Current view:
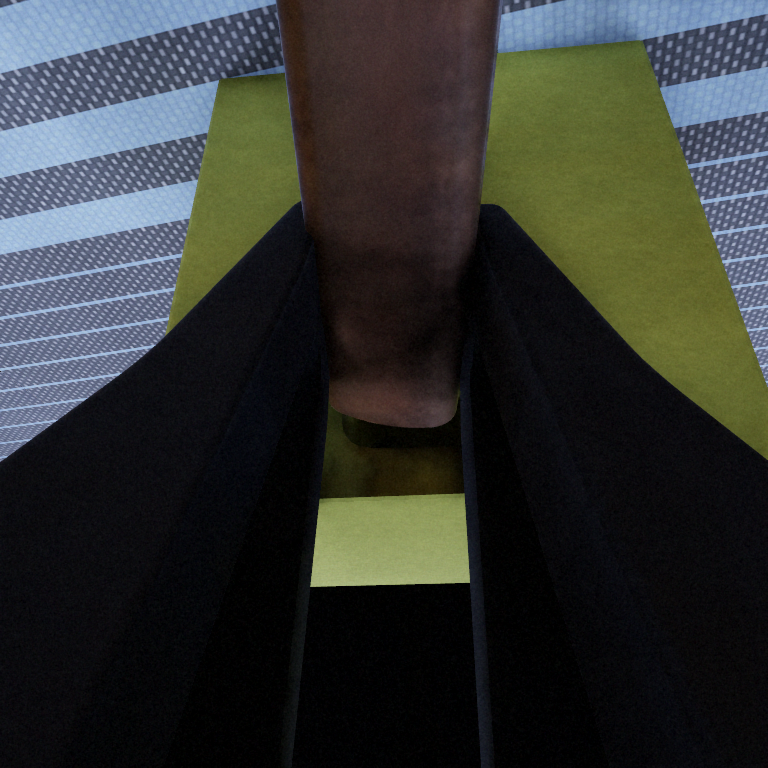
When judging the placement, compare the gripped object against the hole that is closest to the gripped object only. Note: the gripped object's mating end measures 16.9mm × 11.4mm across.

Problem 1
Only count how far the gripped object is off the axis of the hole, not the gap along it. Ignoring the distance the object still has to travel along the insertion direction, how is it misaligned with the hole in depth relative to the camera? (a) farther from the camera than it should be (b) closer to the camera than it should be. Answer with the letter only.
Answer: b
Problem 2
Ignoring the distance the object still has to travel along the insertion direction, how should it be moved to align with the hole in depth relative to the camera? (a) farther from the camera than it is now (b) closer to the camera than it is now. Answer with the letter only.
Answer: a
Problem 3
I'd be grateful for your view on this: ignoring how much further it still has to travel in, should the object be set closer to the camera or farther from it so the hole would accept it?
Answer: farther
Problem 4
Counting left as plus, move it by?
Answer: -4.4 mm
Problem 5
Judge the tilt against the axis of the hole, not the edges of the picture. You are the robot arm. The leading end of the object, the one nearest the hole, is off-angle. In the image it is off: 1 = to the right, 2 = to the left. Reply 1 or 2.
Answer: 2
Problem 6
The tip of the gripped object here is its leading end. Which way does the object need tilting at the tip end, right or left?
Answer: Right
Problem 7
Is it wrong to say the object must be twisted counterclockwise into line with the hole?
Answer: No
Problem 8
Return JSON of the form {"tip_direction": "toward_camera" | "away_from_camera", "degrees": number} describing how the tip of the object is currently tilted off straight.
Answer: {"tip_direction": "toward_camera", "degrees": 5}
